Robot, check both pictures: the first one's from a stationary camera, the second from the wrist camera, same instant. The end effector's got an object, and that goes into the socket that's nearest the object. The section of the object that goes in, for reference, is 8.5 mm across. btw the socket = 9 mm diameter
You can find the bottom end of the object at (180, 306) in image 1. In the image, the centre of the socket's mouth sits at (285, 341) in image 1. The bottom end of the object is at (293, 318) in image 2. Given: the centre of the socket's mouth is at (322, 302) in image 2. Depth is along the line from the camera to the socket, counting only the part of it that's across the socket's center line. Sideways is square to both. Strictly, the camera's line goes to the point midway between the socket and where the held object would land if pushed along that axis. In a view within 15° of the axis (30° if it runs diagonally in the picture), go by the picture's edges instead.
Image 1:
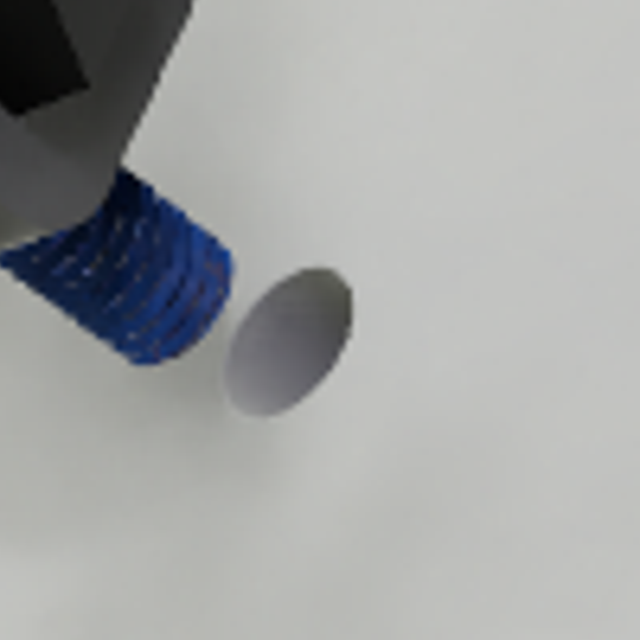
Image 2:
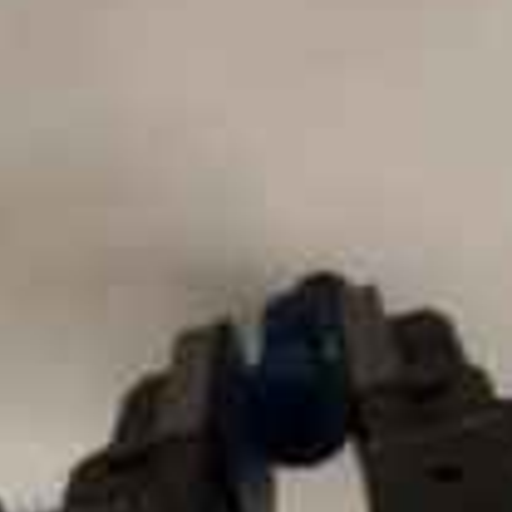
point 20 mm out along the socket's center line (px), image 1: (28, 161)
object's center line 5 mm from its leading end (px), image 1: (117, 260)
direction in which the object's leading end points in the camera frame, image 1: [0.76, 0.42, 0.50]
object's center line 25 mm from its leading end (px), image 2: (299, 414)
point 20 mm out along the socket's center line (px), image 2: (336, 378)
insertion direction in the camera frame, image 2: [-0.05, -0.30, 0.95]
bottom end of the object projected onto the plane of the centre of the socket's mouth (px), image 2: (291, 303)
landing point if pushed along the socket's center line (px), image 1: (232, 341)
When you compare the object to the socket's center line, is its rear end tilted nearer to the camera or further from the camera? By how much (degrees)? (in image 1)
further, 3 degrees
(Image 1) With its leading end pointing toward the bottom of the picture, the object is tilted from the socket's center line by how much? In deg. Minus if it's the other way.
1
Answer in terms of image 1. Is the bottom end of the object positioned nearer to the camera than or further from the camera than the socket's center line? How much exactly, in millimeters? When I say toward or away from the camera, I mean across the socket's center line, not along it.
further, 4.0 mm
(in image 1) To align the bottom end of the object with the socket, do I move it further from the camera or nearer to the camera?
nearer
